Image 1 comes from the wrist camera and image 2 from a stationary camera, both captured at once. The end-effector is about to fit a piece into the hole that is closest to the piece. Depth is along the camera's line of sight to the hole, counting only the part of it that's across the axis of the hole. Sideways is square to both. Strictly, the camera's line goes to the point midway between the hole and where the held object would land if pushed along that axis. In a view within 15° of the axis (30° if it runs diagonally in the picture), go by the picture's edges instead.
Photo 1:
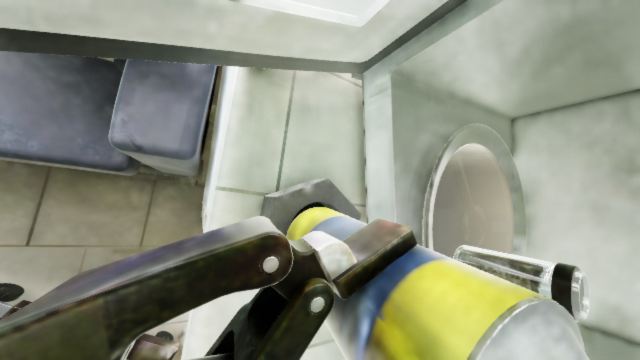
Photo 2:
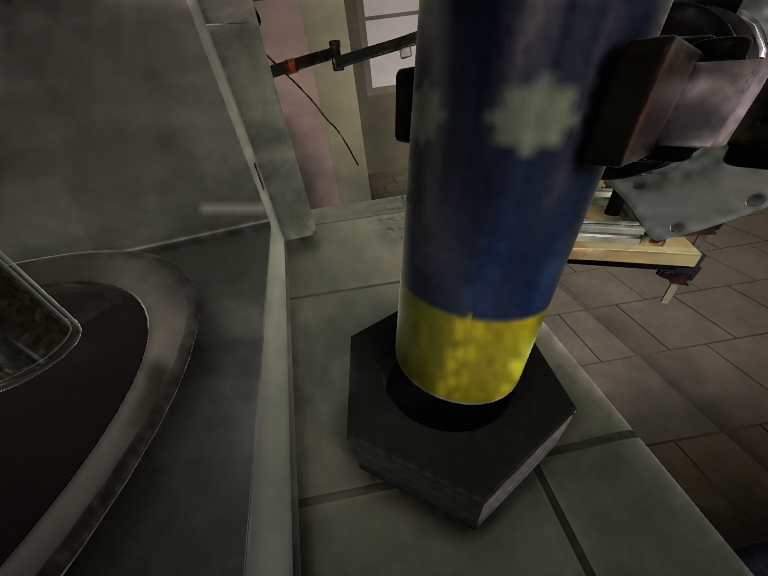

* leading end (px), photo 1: [317, 239]
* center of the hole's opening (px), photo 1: [319, 235]
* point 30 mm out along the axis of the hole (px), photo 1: [338, 242]
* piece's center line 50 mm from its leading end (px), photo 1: [343, 262]
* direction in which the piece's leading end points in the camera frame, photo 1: [-0.36, -0.03, 0.93]
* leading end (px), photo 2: [455, 353]
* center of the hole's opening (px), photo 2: [445, 366]
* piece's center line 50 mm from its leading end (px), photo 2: [475, 258]
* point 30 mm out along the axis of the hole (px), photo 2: [447, 322]
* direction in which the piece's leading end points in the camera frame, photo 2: [-0.03, 0.86, 0.52]
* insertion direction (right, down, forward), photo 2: [0.11, 0.78, 0.62]
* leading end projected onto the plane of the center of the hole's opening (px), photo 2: [454, 361]
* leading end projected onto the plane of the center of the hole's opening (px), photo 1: [314, 237]

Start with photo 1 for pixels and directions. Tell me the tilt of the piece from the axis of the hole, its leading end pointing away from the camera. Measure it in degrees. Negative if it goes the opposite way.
7

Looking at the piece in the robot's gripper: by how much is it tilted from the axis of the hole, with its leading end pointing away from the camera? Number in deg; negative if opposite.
7

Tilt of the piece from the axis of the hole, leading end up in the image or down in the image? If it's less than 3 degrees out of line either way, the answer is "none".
up

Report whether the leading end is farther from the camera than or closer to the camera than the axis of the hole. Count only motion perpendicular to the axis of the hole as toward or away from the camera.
closer

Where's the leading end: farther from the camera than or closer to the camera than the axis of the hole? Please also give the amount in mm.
closer, 4.4 mm

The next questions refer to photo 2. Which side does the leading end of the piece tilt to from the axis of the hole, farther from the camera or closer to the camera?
closer

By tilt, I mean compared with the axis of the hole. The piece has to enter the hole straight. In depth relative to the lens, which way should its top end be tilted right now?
Toward the lens
